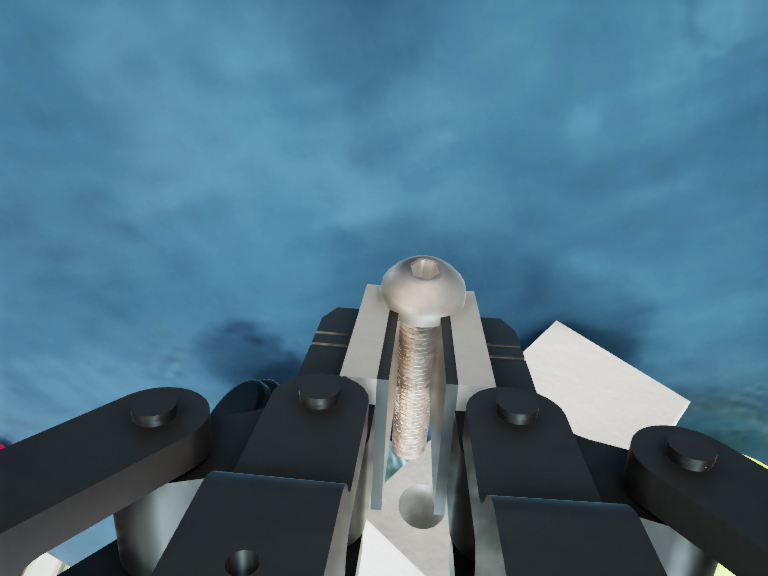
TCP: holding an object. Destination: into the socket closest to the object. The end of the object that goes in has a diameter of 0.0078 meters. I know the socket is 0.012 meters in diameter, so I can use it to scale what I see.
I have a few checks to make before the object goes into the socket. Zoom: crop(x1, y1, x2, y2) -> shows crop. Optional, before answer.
crop(320, 356, 540, 576)
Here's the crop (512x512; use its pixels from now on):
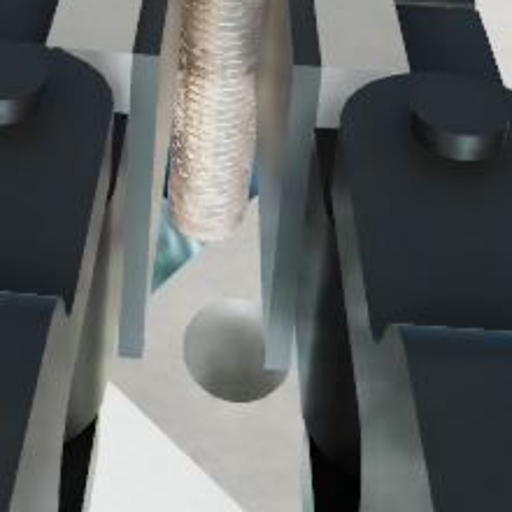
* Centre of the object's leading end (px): (206, 211)
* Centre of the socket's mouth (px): (237, 349)
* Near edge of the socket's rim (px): (231, 402)
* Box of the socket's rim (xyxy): [183, 298, 292, 402]
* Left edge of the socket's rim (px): (182, 340)
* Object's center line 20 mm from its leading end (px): (217, 88)
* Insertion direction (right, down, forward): [-0.03, 0.72, 0.69]
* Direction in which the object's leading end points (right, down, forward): [-0.02, 0.73, 0.69]

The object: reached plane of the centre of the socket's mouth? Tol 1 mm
No
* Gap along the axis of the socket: 23.8 mm
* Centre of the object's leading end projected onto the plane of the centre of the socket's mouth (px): (193, 328)
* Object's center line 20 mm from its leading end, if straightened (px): (219, 89)

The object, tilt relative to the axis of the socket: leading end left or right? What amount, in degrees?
0.5 degrees right

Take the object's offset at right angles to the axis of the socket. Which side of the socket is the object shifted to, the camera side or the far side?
The far side, 1.6 mm.

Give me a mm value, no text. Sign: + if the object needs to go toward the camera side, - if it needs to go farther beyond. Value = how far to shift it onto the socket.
1.6
